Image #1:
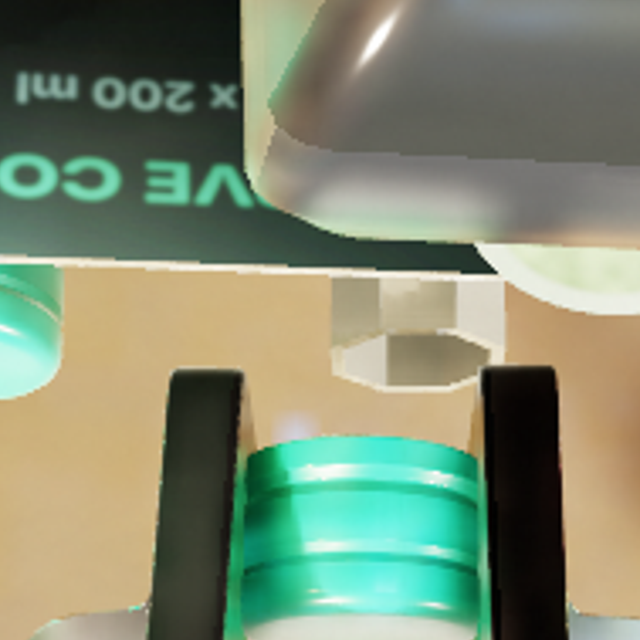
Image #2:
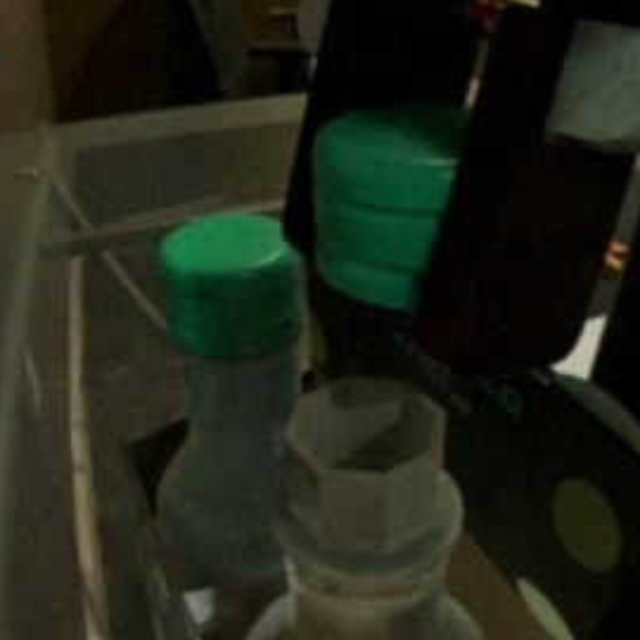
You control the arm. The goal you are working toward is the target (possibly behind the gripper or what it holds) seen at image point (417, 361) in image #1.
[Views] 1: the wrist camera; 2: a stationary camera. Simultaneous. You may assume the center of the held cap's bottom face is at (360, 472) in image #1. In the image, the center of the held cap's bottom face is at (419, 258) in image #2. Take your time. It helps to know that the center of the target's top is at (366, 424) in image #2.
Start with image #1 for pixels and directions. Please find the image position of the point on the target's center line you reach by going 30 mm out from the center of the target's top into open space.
(419, 627)

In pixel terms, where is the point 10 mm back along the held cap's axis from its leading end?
(360, 569)

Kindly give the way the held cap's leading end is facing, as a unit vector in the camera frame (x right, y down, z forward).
[0.01, -0.97, 0.24]

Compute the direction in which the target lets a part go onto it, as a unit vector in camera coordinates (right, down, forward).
[0.01, -0.97, 0.24]

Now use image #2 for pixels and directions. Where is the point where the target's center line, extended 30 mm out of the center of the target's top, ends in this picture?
(366, 195)

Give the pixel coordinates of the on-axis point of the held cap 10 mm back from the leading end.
(421, 183)

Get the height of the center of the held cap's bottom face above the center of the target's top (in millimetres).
16.6

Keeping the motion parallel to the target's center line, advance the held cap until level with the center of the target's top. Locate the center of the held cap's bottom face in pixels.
(414, 366)

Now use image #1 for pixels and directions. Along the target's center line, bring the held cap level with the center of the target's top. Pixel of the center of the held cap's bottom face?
(361, 317)

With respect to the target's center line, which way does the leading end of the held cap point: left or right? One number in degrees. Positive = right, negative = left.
0.1

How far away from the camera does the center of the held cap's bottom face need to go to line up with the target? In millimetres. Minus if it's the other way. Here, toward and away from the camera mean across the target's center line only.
12.4

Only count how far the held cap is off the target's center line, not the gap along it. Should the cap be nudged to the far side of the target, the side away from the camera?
Yes

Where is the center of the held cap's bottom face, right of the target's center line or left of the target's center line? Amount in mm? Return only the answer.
6.0 mm left

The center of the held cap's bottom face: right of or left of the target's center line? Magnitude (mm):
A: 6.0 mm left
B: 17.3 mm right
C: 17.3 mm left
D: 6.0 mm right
A
